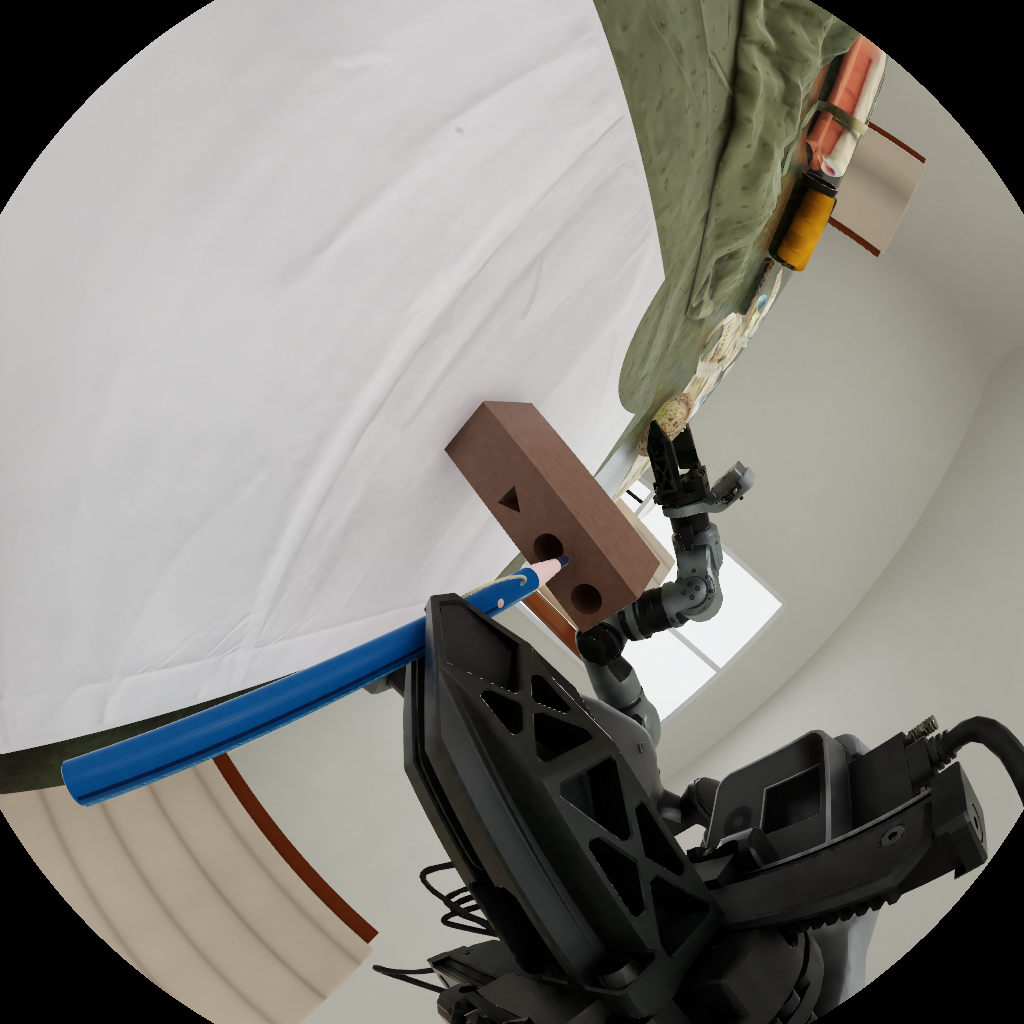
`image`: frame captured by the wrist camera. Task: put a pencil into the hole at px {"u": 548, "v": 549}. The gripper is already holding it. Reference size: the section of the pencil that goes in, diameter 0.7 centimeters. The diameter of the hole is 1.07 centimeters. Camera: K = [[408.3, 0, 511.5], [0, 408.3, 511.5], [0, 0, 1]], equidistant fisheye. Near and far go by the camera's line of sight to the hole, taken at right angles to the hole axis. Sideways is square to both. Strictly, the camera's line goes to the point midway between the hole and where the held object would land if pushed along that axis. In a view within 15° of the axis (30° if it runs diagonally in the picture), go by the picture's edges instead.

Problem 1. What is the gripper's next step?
Swing the pencil's back end 5° down in the image and 4° closer to the camera, pivoting on its leading end. Move the pencil 6 mm up in the image and 5 mm farther from the camera. Then guide it straight in.
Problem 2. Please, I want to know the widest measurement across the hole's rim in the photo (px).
33
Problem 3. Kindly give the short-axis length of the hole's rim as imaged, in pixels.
28
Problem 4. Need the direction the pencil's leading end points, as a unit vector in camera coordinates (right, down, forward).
[0.60, -0.18, 0.78]
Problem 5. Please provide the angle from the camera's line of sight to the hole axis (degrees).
31
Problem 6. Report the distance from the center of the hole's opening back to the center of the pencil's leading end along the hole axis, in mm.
1
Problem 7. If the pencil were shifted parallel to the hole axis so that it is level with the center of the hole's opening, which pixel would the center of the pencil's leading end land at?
x=569, y=557
